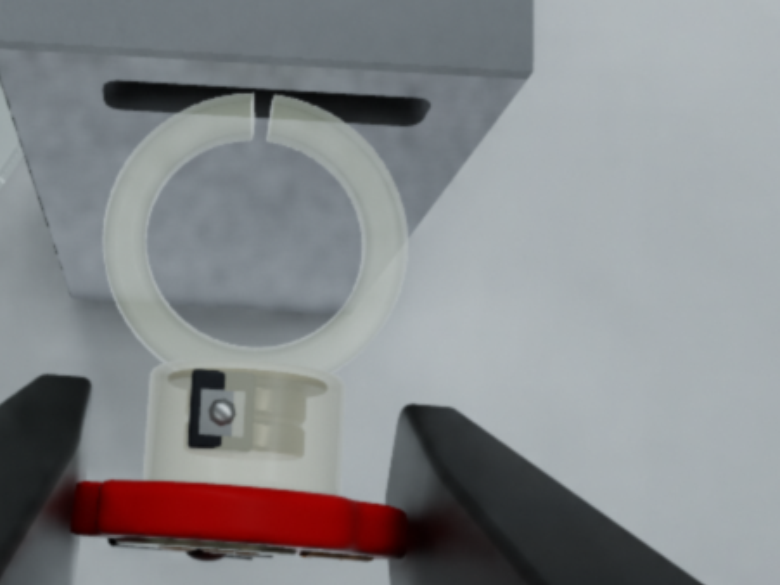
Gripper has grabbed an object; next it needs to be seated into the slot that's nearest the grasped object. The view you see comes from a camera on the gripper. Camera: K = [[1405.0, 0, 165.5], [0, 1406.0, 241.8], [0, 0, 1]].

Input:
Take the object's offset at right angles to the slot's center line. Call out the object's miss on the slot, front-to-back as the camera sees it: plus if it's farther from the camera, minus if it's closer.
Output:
-5.4 mm

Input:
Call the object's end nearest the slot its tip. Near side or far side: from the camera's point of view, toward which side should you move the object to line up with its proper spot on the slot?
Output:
Far side
